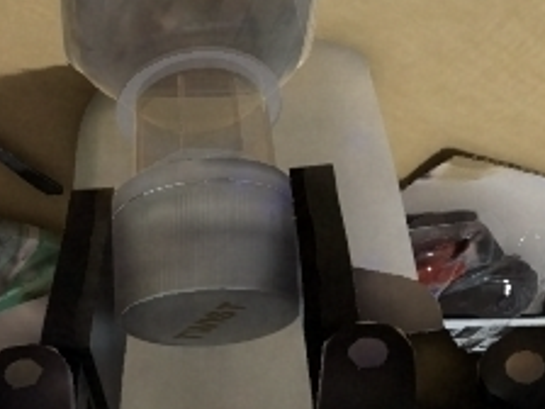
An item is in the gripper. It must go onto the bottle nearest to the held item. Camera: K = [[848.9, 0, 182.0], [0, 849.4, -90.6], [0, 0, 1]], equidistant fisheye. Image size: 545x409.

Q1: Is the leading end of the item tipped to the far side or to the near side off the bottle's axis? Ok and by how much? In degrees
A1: 10 degrees to the near side

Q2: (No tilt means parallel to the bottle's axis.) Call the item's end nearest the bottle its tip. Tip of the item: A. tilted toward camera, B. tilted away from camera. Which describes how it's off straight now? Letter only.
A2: A

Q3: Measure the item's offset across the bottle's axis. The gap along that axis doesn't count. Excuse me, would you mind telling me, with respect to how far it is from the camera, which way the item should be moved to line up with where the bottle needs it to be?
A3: Farther from the camera

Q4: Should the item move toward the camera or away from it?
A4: away
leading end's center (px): (203, 203)
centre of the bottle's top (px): (204, 193)
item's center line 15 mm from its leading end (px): (208, 284)
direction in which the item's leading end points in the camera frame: [-0.04, -0.69, 0.73]
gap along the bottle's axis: 5 mm
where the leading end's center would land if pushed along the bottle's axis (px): (202, 181)
